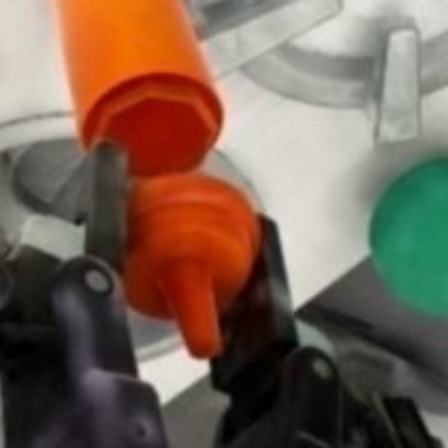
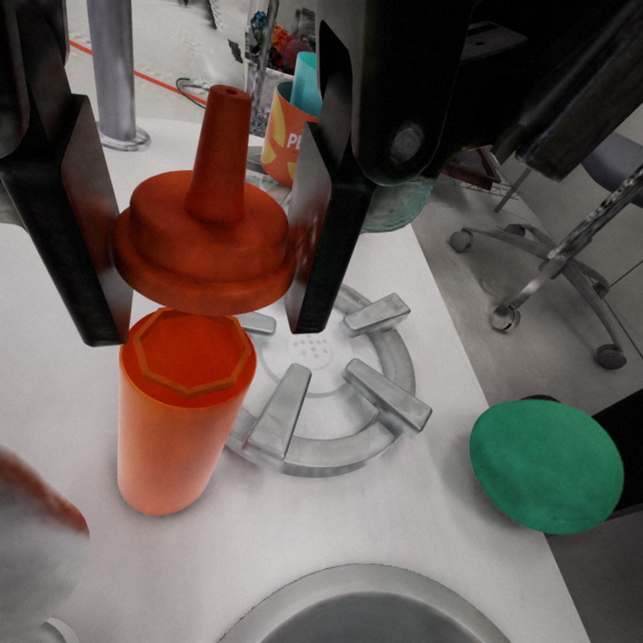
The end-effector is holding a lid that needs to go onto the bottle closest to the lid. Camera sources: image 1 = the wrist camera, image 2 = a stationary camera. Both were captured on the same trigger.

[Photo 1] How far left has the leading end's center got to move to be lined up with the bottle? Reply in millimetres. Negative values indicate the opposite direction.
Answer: 0.5
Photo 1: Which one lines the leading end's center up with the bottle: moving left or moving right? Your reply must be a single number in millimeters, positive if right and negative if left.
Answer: -0.5
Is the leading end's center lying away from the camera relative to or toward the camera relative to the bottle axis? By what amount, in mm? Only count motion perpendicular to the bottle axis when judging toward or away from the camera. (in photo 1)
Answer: away, 0.5 mm
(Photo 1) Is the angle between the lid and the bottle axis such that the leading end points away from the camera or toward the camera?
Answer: away
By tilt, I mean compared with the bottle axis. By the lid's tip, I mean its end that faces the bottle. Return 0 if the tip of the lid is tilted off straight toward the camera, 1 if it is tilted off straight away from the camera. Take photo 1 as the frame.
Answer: 1
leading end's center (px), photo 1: [175, 235]
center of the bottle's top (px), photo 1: [156, 139]
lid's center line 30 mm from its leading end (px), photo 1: [195, 346]
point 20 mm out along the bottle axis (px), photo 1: [166, 201]
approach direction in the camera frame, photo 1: [-0.12, -0.72, 0.68]
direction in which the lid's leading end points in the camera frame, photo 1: [-0.11, -0.66, 0.74]
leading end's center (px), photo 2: [210, 257]
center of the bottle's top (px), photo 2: [195, 342]
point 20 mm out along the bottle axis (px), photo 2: [202, 290]
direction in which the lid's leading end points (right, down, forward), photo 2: [-0.25, 0.68, 0.69]
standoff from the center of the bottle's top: 29.9 mm
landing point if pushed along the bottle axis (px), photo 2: [198, 342]
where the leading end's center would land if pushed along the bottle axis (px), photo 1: [158, 141]
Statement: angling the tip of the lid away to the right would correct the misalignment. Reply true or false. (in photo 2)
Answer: false
